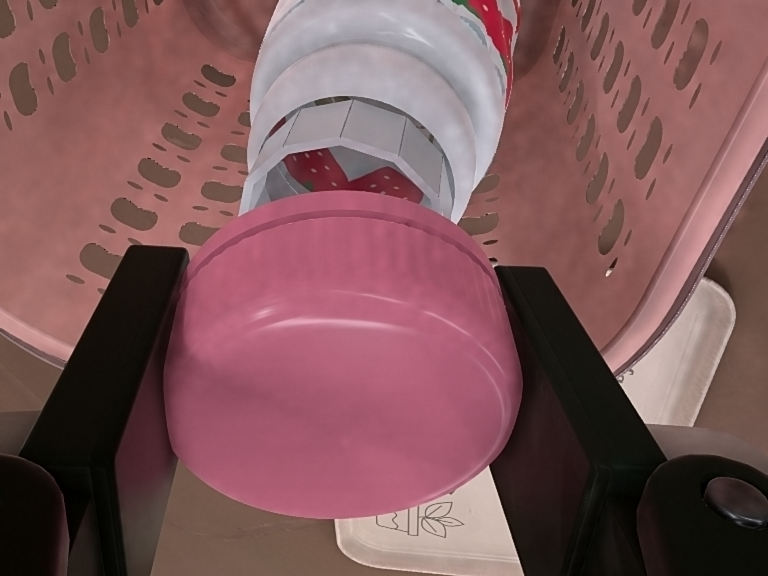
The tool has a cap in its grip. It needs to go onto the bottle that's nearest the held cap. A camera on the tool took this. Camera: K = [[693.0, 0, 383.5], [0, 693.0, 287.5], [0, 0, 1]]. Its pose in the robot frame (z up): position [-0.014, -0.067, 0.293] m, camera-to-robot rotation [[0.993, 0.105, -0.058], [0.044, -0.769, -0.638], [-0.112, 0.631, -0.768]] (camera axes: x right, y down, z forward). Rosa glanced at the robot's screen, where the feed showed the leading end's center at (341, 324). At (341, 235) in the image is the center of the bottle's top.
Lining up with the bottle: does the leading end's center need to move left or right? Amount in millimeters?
3.1 mm left
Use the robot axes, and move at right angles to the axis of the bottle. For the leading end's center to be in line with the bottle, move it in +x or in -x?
-x
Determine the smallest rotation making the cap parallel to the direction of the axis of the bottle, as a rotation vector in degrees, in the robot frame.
[-2, -10, 0]
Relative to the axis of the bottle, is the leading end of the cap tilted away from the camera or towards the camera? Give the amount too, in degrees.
0°
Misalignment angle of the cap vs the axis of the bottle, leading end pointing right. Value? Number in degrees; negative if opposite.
-10
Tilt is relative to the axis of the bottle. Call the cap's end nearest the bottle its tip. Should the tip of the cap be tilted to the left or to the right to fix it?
The tip should be tilted to the right.
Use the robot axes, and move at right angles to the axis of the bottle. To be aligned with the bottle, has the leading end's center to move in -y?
Yes
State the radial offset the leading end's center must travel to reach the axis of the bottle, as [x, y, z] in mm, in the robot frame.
[-4.4, -6.1, 0.0]
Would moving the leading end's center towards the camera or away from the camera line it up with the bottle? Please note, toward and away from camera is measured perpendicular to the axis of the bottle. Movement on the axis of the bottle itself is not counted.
Away
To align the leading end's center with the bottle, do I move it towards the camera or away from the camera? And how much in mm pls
6.8 mm away
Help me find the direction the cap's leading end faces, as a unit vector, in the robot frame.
[-0.18, 0.04, -0.98]
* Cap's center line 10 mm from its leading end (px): (343, 386)
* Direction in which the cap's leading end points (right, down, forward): [-0.06, -0.67, 0.74]
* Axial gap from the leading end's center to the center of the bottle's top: 27.4 mm
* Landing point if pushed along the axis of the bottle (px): (369, 206)
